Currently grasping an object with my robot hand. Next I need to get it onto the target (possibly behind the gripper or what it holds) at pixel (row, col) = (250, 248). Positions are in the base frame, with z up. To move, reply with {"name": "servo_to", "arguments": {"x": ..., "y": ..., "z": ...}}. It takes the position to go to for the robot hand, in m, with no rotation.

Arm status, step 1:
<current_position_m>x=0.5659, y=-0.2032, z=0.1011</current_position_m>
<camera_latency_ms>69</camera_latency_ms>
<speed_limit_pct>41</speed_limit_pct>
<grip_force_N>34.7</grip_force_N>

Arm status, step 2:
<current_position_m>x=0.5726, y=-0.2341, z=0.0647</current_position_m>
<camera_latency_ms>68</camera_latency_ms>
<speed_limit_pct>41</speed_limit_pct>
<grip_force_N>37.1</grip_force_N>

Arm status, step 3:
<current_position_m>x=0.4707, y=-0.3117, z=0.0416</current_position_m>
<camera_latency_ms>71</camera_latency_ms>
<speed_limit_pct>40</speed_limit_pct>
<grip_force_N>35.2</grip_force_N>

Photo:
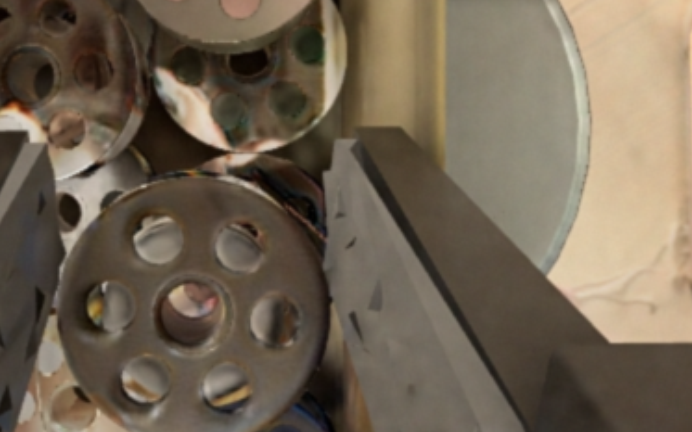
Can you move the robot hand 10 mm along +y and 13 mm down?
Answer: {"name": "servo_to", "arguments": {"x": 0.4707, "y": -0.3017, "z": 0.0286}}
